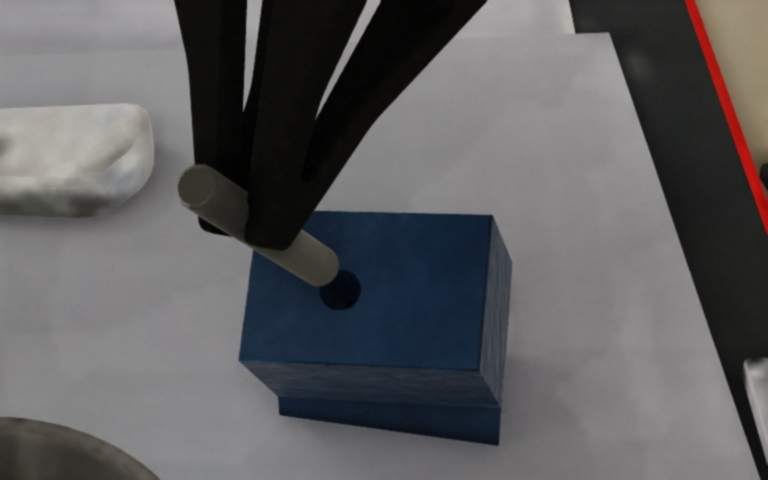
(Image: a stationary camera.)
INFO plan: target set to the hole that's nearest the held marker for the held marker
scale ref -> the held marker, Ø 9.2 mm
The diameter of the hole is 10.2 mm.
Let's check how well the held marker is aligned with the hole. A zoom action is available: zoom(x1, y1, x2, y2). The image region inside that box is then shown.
zoom(260, 220, 390, 350)
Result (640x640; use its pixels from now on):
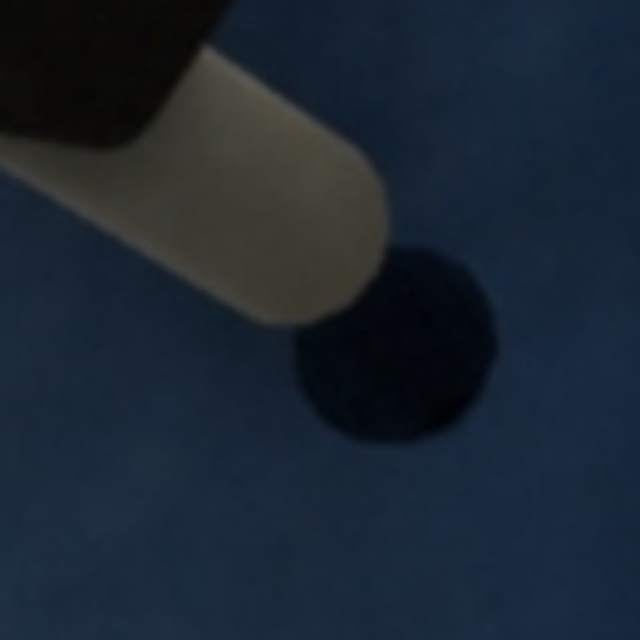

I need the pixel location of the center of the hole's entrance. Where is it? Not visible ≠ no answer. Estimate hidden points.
[394, 345]

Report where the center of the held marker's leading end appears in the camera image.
[303, 233]

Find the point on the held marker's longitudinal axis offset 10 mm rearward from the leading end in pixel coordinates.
[221, 180]

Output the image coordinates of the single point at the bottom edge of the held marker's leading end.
[304, 331]

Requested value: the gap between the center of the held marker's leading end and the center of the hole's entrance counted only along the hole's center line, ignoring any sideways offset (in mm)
21 mm

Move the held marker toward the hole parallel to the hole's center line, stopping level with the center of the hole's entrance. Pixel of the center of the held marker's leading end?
[407, 371]

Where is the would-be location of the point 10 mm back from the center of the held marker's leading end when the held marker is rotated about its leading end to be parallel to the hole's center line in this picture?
[249, 162]

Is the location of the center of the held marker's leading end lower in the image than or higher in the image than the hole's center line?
lower

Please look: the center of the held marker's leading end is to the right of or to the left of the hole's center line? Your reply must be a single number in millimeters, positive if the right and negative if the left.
+1

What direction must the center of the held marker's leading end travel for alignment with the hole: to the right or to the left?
left

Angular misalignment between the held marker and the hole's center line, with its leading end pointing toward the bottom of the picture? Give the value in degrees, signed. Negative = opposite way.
-4
